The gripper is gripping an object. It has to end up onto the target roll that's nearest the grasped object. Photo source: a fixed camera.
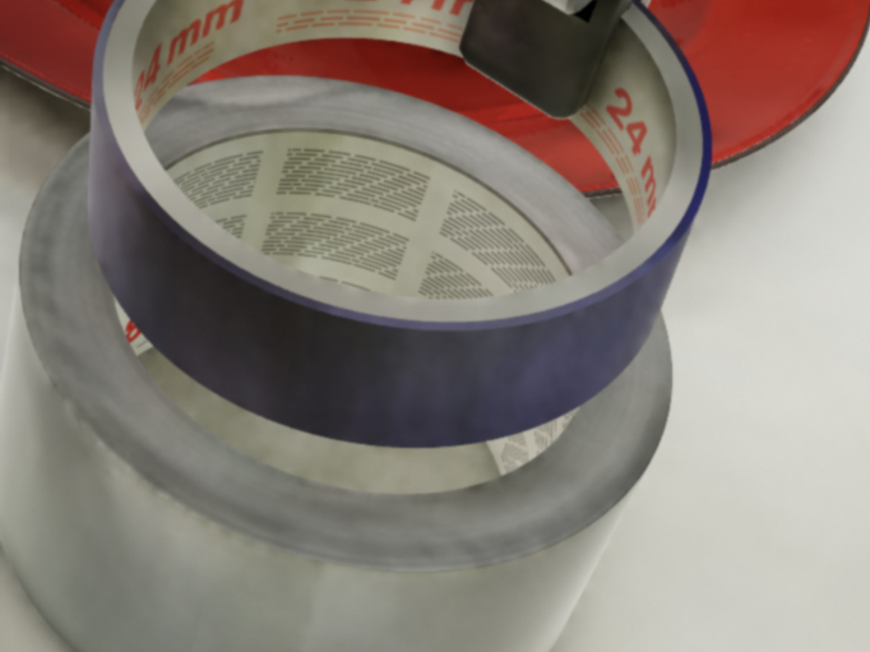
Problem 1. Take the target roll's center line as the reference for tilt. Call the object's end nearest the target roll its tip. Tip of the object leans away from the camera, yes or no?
Yes

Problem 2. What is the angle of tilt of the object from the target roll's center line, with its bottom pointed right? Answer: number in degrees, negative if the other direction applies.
5

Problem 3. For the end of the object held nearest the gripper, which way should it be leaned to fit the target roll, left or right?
right

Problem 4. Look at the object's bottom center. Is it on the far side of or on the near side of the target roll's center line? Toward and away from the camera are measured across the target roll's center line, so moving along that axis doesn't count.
far side

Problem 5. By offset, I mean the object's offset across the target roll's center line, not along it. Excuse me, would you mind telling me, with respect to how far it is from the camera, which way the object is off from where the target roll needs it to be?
Too far from the camera

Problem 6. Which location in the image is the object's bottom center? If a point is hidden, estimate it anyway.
x=385, y=212

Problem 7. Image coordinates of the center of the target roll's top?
x=360, y=295

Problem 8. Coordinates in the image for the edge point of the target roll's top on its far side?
x=426, y=98

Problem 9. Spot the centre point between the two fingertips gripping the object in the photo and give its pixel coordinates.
x=534, y=60

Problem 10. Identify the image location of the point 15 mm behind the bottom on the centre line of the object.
x=399, y=140

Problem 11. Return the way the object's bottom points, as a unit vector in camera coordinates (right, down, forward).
[-0.18, 0.65, 0.74]

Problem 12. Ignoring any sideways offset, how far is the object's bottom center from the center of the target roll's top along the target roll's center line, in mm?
17.2 mm

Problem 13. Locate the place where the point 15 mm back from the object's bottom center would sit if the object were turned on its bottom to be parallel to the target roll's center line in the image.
x=410, y=137

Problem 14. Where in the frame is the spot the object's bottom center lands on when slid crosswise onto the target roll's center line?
x=387, y=216
